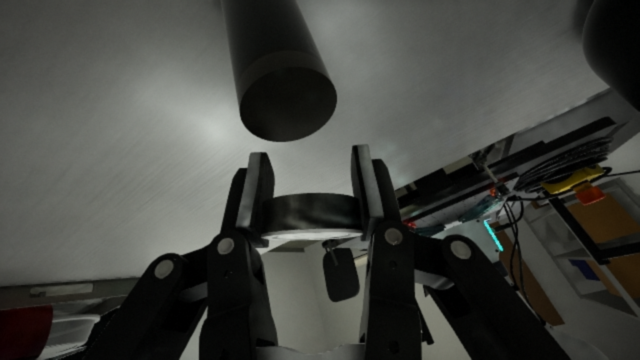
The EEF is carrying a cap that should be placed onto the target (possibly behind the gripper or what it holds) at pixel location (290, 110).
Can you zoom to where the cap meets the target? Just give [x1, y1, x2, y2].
[130, 0, 390, 260]
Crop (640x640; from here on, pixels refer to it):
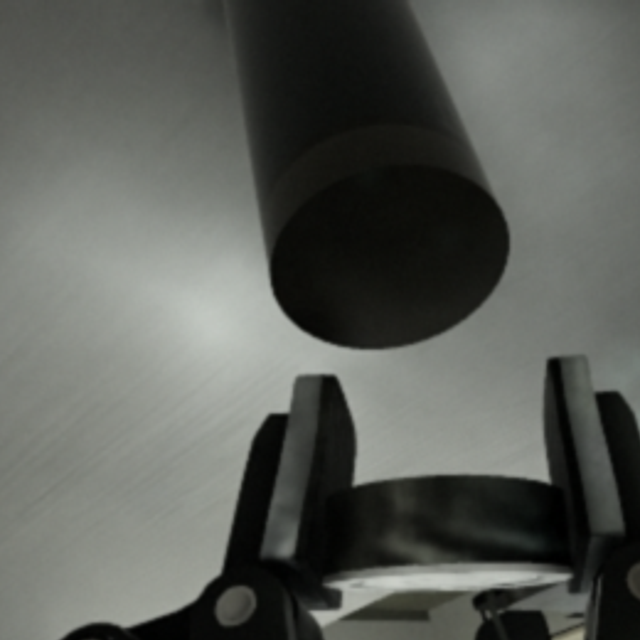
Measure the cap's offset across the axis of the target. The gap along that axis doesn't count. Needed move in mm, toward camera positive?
18.3 mm
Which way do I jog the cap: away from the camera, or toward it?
toward
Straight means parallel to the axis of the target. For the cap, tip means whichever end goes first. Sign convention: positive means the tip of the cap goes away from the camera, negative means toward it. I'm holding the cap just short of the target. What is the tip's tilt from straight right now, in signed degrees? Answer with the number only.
-9
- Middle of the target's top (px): (395, 272)
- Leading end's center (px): (446, 504)
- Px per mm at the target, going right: 6.0
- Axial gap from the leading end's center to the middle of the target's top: 35.3 mm
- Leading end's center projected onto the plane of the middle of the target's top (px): (400, 342)
